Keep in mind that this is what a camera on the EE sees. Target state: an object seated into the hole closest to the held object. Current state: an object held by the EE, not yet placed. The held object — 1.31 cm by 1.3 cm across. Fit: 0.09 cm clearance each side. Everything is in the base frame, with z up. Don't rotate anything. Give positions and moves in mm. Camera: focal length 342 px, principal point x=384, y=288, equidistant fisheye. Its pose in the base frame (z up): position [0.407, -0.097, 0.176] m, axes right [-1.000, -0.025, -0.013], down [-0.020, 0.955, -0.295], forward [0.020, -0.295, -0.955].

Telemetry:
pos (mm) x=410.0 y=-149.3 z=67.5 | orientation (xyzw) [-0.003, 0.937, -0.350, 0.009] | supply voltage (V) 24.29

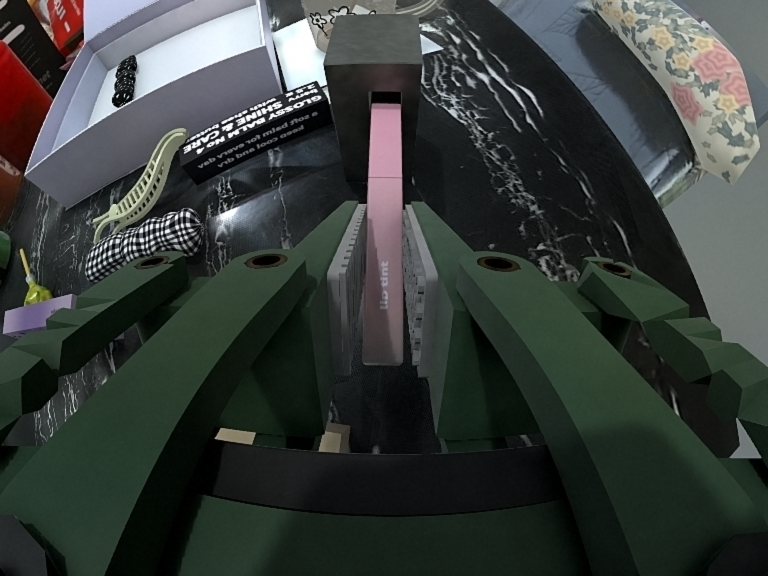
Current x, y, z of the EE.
x=410.0 y=-149.3 z=67.5

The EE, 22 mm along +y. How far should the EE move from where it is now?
x=0.0 y=22.0 z=0.0
